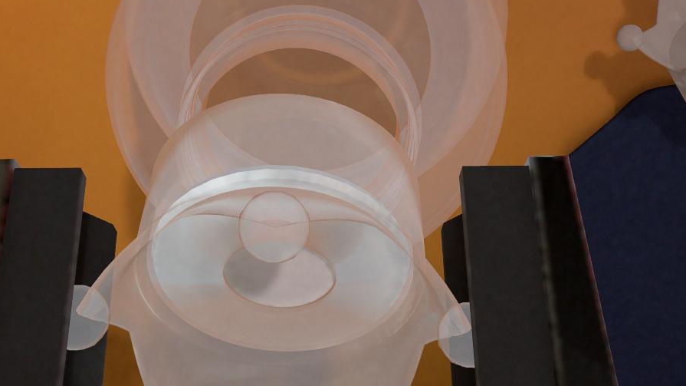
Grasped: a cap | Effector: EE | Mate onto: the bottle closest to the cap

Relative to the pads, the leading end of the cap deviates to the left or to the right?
right
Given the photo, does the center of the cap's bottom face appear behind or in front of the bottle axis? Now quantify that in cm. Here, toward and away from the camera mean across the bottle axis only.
0.38 cm behind
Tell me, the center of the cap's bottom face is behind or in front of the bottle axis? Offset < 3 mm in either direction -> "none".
behind
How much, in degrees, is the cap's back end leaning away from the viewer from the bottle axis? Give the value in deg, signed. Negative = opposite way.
22
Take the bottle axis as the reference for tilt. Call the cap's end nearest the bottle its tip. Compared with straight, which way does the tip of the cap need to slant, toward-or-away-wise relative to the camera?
Away from the camera
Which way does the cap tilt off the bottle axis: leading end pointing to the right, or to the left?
left
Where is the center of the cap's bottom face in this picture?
(285, 198)
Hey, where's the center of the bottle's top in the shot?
(294, 153)
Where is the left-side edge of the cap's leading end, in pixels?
(151, 183)
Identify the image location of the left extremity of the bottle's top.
(174, 134)
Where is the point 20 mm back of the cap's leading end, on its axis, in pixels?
(277, 308)
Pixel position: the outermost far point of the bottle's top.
(277, 260)
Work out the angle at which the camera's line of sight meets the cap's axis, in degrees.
45
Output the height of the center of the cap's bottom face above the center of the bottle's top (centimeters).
0.91
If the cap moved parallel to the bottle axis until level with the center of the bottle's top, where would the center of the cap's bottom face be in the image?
(288, 176)
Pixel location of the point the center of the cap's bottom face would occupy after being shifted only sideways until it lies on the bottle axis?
(291, 174)
